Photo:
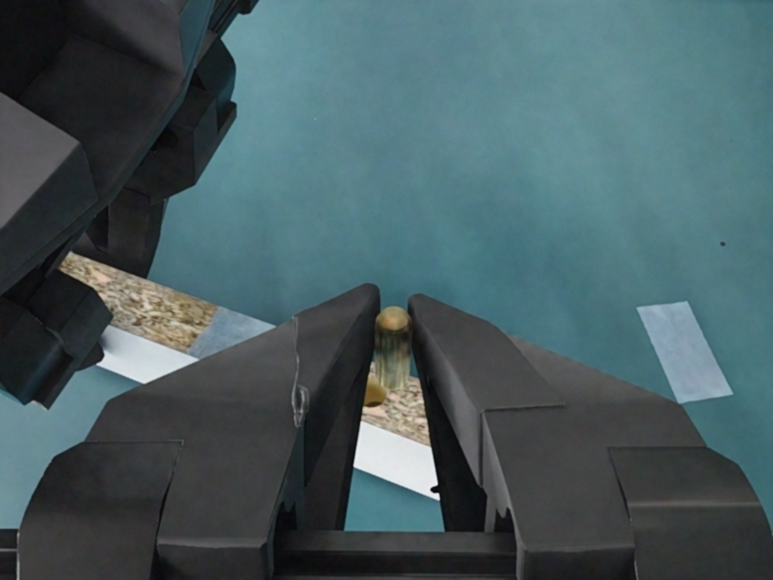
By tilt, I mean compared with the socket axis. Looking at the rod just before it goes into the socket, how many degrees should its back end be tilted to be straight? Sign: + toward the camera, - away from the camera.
+8°
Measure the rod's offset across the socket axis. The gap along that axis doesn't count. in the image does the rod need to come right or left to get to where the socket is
left
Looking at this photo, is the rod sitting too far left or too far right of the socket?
It's sitting too far right.
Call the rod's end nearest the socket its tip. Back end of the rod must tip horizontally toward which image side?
Left
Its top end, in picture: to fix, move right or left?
left
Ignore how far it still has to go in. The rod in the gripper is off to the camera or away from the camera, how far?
To the camera, 4 mm.
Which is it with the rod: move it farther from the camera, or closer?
Move it farther from the camera, 4 mm.
